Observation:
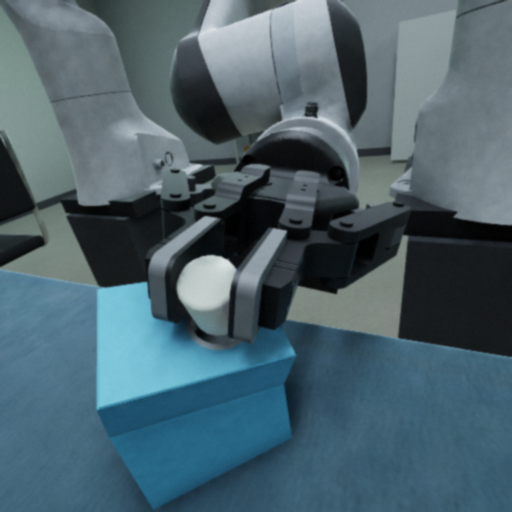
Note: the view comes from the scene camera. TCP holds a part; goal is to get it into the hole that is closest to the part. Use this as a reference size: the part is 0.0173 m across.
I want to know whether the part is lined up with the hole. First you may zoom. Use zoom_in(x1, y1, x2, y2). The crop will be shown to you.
zoom_in(150, 220, 290, 360)
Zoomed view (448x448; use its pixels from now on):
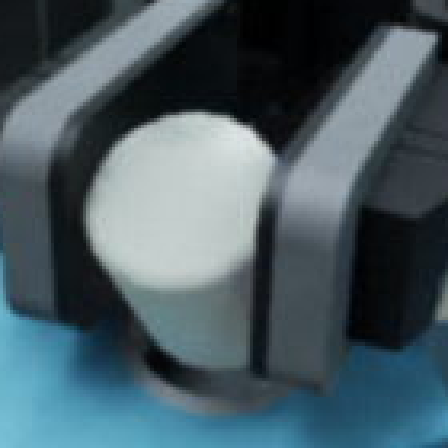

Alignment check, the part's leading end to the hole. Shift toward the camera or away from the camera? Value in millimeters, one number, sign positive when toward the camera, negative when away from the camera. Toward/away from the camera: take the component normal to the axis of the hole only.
0.3

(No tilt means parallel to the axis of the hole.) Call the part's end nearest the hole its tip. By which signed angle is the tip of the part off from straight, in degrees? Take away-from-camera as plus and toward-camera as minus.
+16.8°

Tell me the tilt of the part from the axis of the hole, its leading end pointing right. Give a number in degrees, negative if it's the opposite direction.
12.6

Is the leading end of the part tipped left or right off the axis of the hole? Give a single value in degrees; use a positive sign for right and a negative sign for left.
12.6
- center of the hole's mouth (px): (218, 322)
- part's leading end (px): (225, 290)
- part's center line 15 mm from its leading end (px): (196, 227)
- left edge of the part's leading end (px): (143, 290)
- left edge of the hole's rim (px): (132, 315)
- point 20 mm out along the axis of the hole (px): (233, 193)
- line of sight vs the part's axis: 25.1°
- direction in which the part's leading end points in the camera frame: [0.08, 0.54, 0.84]
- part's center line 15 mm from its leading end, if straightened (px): (237, 190)
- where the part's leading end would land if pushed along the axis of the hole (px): (222, 320)
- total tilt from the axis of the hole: 20.9°
